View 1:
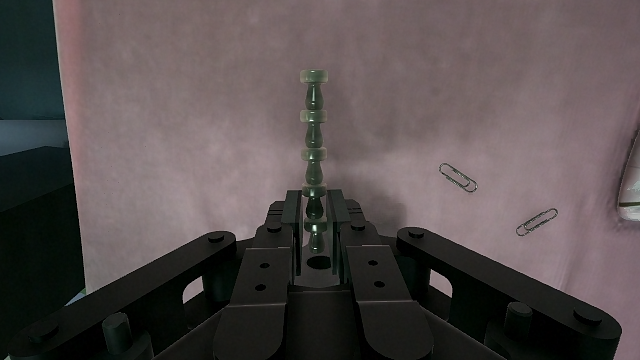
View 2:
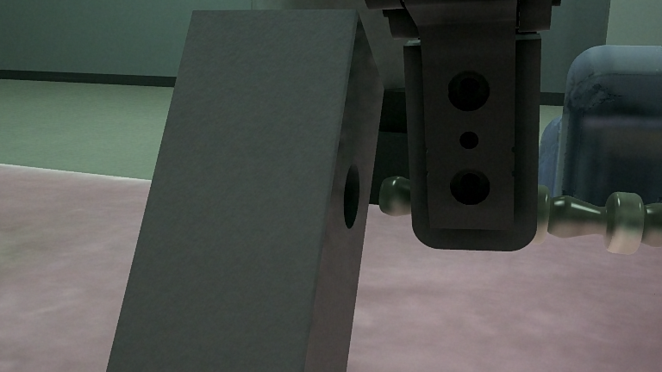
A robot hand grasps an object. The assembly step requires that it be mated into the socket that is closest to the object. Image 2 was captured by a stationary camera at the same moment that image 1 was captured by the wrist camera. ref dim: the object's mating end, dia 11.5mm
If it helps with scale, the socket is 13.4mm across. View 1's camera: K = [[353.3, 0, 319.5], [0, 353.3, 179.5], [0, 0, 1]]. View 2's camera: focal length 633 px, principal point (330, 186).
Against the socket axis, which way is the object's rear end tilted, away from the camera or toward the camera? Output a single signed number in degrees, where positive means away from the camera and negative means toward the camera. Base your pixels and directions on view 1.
2
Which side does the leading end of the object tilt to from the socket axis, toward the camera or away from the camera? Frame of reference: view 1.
toward
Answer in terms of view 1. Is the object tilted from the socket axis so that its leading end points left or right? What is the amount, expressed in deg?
right, 1°
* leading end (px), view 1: (316, 251)
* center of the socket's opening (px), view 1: (320, 262)
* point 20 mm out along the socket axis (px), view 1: (320, 222)
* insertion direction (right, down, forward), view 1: [-0.01, 0.97, 0.26]
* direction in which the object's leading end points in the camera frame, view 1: [0.01, 0.97, 0.22]
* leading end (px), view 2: (381, 194)
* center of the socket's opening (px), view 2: (351, 196)
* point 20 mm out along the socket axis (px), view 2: (451, 203)
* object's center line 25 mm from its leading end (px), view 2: (507, 207)
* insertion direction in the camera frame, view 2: [-0.96, -0.07, 0.26]
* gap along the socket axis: 5.6 mm
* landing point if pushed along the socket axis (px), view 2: (354, 193)
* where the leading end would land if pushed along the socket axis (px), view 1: (316, 262)
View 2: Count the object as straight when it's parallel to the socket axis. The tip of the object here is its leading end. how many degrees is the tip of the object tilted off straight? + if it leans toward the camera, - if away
+2°
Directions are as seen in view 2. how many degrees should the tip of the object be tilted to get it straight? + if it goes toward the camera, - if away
-2°
